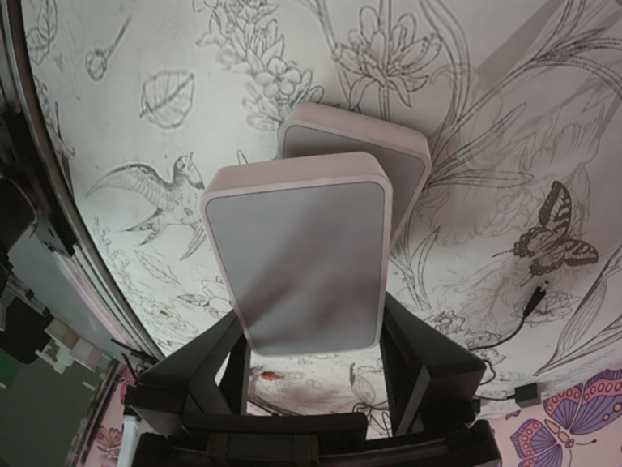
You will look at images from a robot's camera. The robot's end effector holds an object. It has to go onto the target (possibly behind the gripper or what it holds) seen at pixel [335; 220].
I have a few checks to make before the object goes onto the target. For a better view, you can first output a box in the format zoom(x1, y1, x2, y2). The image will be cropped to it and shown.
zoom(190, 0, 550, 360)
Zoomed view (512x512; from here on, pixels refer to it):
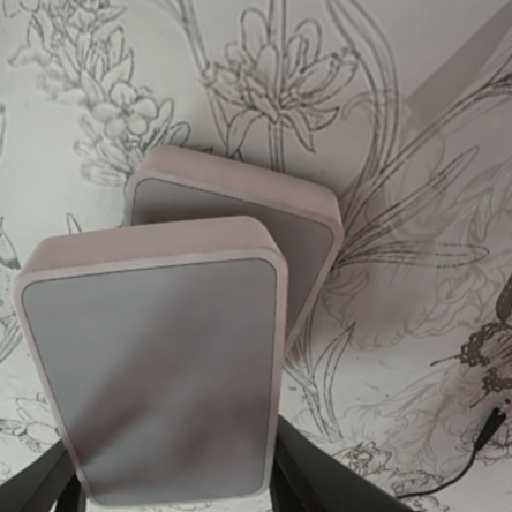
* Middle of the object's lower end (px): [164, 365]
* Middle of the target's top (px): [207, 313]
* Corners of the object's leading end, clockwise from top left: [27, 238], [267, 212], [259, 450], [96, 464]
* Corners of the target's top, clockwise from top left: [127, 162], [353, 224], [256, 411], [110, 371]
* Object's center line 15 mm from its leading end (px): [165, 397]
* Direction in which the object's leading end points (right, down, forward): [-0.03, -0.57, 0.82]
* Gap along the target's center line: 2.4 cm
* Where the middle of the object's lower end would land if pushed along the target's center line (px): [179, 317]
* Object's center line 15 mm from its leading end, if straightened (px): [152, 402]
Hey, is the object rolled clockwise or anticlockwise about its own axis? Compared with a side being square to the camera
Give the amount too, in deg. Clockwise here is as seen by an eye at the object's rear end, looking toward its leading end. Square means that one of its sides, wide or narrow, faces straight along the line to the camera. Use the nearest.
5 deg anticlockwise
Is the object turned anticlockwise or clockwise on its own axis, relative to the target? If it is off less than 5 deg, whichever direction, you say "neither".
Anticlockwise
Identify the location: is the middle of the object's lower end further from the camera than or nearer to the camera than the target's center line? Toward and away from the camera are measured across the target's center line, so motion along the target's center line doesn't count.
Further
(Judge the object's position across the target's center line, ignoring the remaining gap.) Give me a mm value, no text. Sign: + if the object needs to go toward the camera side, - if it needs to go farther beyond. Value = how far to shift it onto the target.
6
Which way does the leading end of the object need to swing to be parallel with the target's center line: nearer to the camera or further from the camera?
Nearer
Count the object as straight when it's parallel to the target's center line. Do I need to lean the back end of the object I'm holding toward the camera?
No.
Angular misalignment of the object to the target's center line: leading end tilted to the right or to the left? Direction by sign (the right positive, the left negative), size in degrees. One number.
-12
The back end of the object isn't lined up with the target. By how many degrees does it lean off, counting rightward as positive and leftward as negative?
+12°
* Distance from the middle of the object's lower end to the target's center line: 1.1 cm
